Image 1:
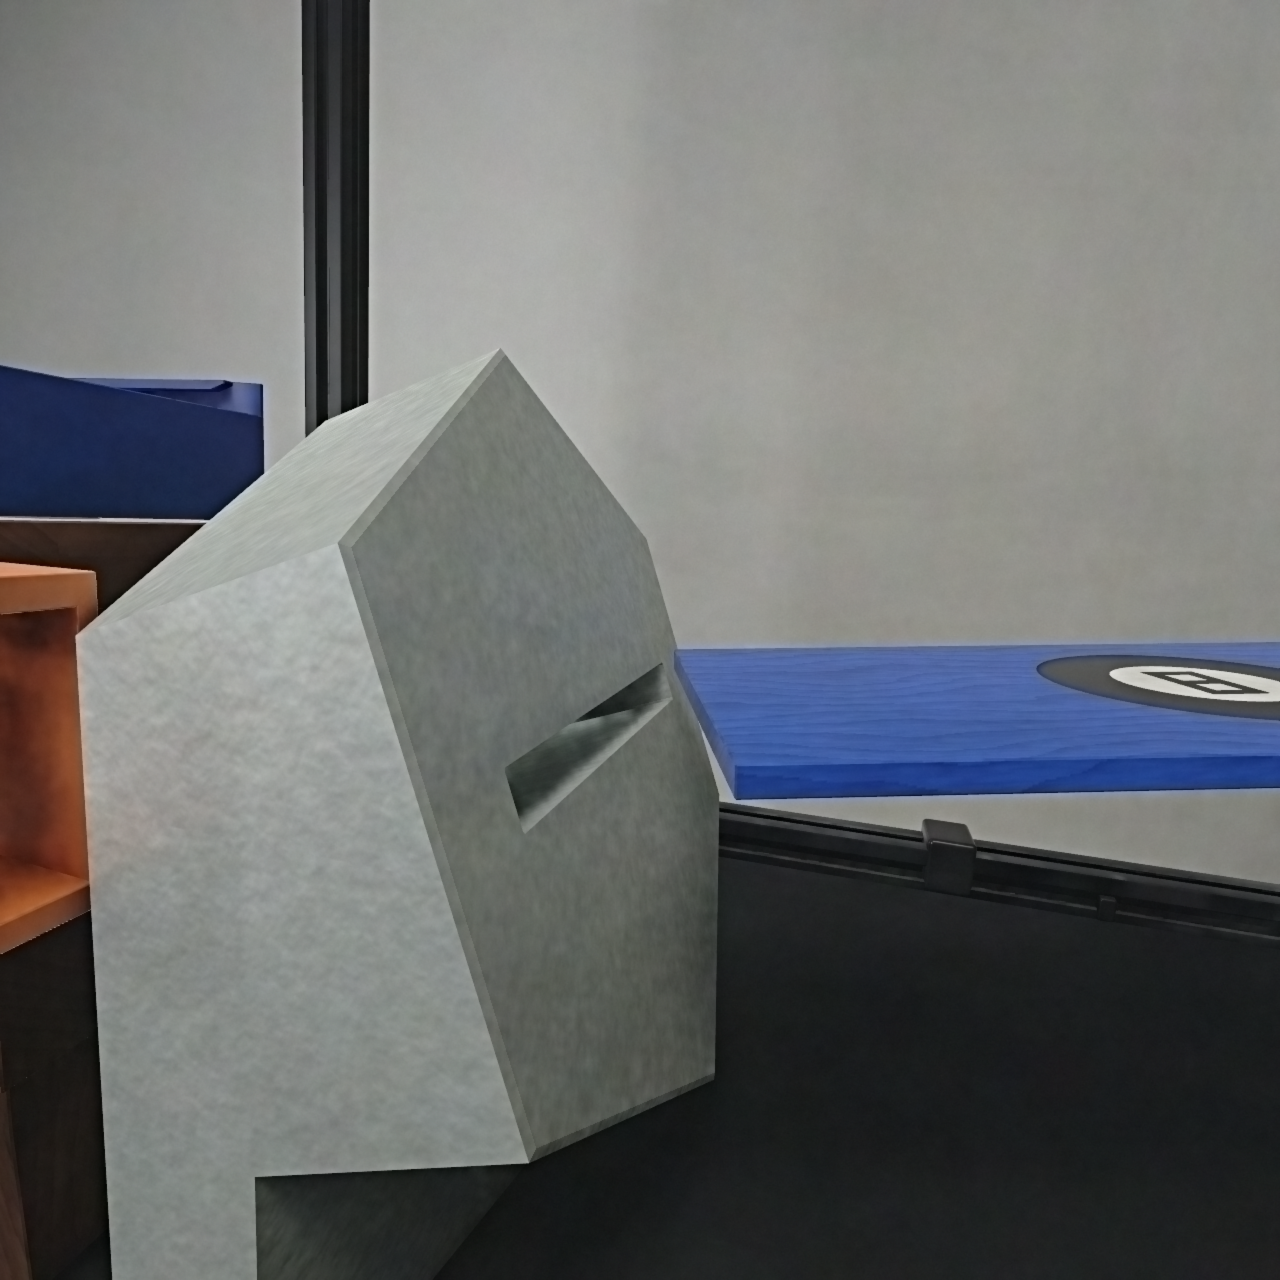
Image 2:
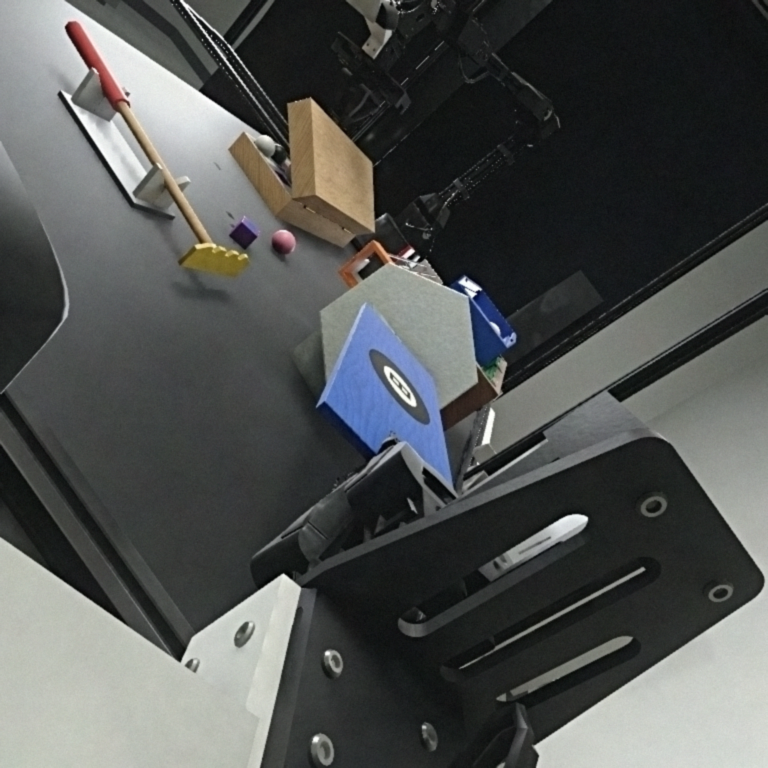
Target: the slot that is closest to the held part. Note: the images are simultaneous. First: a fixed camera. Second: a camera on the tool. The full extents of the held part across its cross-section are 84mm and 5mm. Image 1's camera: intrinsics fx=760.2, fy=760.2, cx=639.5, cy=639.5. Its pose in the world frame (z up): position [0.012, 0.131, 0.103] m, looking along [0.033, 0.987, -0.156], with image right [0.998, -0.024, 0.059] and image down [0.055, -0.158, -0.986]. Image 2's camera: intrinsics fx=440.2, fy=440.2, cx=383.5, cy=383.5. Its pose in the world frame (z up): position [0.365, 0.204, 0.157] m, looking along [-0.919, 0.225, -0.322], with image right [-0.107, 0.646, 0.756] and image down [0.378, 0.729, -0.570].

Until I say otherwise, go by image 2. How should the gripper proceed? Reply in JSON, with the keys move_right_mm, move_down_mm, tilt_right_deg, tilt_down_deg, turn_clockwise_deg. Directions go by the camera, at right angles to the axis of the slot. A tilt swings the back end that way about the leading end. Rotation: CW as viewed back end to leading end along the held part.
{"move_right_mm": -0.3, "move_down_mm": -0.1, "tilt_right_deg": 2, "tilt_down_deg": -24, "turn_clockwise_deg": 4}
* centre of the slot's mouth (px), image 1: [613, 723]
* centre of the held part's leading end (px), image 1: [695, 702]
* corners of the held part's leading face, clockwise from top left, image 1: [674, 649], [735, 764], [734, 800], [673, 669]
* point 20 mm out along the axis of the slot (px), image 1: [712, 700]
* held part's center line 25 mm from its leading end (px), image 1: [829, 700]
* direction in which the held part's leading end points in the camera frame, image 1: [-1.00, 0.01, -0.05]
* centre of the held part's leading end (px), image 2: [398, 343]
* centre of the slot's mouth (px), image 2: [398, 346]
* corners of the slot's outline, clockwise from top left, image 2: [362, 307], [371, 301], [433, 386], [424, 392]
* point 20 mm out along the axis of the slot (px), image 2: [398, 343]
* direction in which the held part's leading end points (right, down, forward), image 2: [0.04, -0.36, 0.93]
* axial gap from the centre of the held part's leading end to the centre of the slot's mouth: 16.6 mm
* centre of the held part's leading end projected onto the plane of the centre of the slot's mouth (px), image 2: [398, 346]
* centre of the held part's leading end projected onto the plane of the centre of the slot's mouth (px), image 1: [613, 722]
